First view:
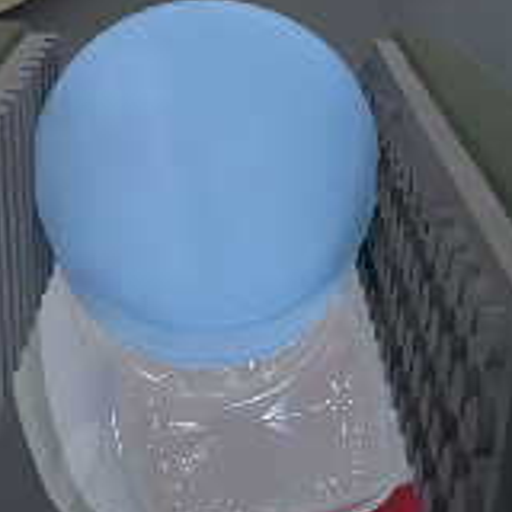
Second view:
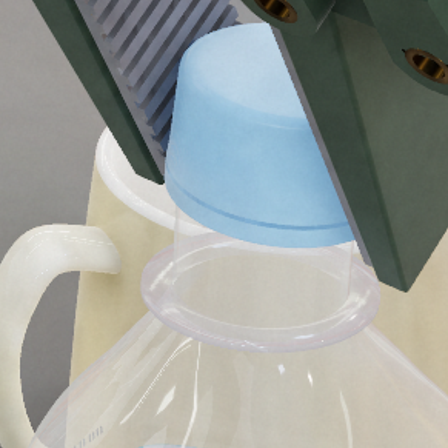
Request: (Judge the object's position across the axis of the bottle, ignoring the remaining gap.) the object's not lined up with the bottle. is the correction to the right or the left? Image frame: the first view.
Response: to the left
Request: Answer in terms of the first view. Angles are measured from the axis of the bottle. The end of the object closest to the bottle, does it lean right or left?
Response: It leans left.
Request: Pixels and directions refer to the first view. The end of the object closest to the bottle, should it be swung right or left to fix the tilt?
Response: It should be swung right.
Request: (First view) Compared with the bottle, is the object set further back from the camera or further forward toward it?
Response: Further back
